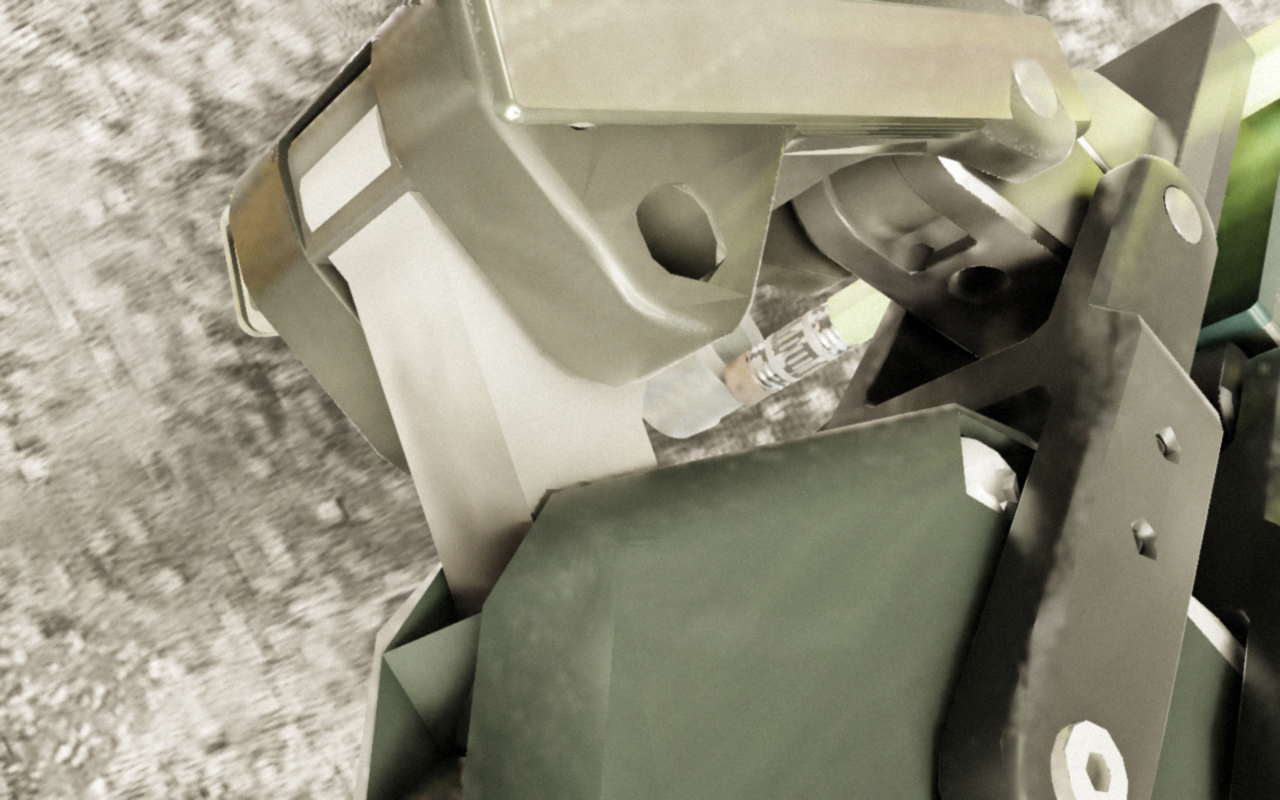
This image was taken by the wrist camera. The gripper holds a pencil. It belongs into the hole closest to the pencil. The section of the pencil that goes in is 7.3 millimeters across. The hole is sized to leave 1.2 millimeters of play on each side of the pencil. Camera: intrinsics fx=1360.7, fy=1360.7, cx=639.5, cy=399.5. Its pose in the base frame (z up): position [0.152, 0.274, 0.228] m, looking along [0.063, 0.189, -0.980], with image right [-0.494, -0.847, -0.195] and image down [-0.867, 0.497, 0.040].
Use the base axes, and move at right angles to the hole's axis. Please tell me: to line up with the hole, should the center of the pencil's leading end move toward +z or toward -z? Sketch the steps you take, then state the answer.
Move toward the bottom of the picture ≈ -5.8 mm, along [-1.00, -0.03, -0.06]
Move further from the camera ≈ 5.0 mm, along [0.06, -0.43, -0.90]
z: -5.8 × -0.06 + 5.0 × -0.9 = -4.2 mm
=> -z

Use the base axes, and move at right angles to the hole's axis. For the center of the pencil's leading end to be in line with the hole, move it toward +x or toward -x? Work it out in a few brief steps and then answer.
Move toward the bottom of the picture ≈ -5.8 mm, along [-1.00, -0.03, -0.06]
Move further from the camera ≈ 5.0 mm, along [0.06, -0.43, -0.90]
x: -5.8 × -1.0 + 5.0 × 0.06 = 6.1 mm
=> +x

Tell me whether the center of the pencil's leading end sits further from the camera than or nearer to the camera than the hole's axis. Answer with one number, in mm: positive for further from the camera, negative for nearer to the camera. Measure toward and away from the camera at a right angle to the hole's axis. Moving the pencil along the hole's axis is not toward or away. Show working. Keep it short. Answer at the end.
Leading end at [738, 385], hole at [730, 342]
Gap along the axis ≈ 0.5 mm
Pushed straight in, it lands at [736, 386]
Its miss has a component of 18.9 px nearer to the camera
Scale that way ≈ 3.77 px/mm
Offset = 18.9 / 3.77 = 5.0 mm
=> -5.0

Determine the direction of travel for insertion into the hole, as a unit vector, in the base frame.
[0.00, 0.90, -0.44]

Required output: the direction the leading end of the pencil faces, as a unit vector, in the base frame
[0.00, 0.91, -0.42]

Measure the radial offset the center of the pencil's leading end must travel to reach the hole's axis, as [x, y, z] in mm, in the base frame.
[6.1, -2.0, -4.2]

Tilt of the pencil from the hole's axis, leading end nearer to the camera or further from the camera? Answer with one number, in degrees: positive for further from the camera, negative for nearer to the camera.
-1

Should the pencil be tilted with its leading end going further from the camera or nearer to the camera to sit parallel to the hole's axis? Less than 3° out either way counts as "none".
none

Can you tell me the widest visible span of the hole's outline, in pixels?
67 px

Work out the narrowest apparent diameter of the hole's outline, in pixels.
36 px

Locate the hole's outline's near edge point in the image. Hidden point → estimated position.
[714, 351]

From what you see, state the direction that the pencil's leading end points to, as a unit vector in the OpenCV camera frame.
[-0.69, 0.43, 0.58]
